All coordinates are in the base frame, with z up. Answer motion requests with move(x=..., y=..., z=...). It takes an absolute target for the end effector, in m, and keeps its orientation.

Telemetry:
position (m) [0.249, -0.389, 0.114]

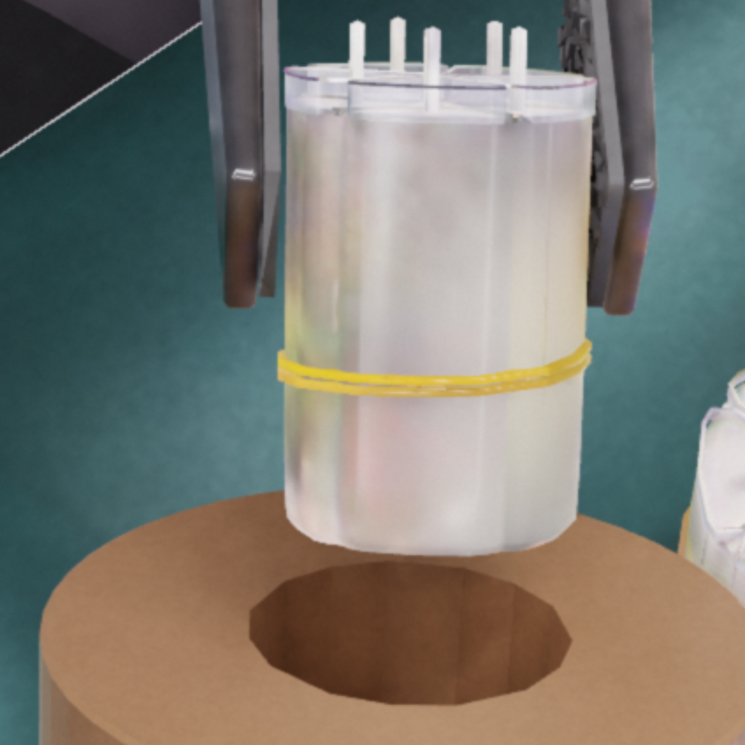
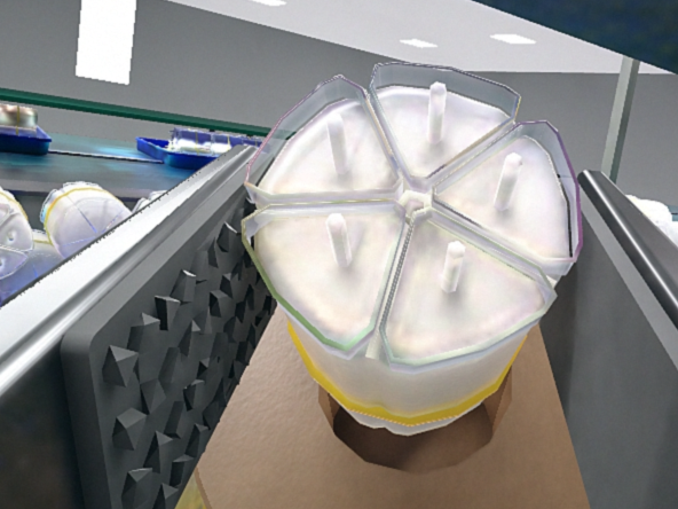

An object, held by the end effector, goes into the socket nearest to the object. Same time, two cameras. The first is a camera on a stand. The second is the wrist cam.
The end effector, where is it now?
[0.249, -0.389, 0.114]
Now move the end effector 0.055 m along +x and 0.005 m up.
move(x=0.304, y=-0.389, z=0.119)
